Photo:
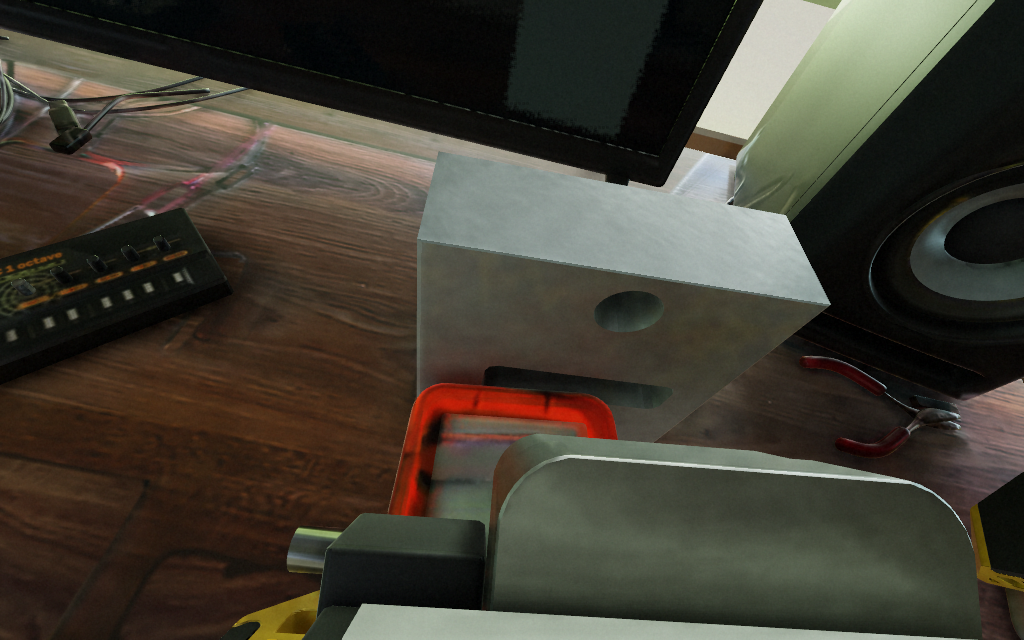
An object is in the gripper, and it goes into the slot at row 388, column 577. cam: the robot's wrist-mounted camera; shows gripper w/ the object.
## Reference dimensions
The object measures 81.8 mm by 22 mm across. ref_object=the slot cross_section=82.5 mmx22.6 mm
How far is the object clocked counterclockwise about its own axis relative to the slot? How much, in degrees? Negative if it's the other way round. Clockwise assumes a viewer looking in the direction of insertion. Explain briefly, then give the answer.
Across its leading end, its midline runs from (435, 393) to (591, 404)
Matched to the slot, that would run from (435, 388) to (589, 408)
So it's rolled about 6° counterclockwise
So: 6
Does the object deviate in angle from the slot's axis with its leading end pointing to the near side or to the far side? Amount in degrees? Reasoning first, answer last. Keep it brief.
If it were straight, the object would be seen about 64° from end-on
It's seen about 53° from end-on
Its back end leans 64 - 53 = 11° to the near side, so its leading end points to the far side
So: 11° to the far side
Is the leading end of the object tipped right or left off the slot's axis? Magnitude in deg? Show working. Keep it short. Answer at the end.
Leading end at (513, 398)
20 mm back along its center line: (512, 439)
If it were straight, that would be at (511, 444)
The difference has a component of 1.5 px right
At about 2.48 px/mm, that's 1.5 / 2.48 = 0.6 mm
Its back end leans asin(0.6 / 20) = 2° that way, so its leading end points left
So: 2° left
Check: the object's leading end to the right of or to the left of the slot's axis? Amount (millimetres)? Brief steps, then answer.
Leading end at (513, 398), slot at (577, 388)
Gap along the axis ≈ 5.0 mm
Pushed straight in, it lands at (514, 388)
Its miss has a component of 62.9 px left
Scale that way ≈ 2.3 px/mm
Offset = 62.9 / 2.3 = 27.3 mm
So: 27.3 mm left
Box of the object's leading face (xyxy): [434, 379, 595, 416]
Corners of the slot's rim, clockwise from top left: (486, 364), (678, 388), (654, 410), (479, 389)
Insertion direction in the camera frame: [0.04, -0.81, 0.59]
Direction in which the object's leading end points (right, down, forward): [0.02, -0.68, 0.73]
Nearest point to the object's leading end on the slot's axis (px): (577, 399)
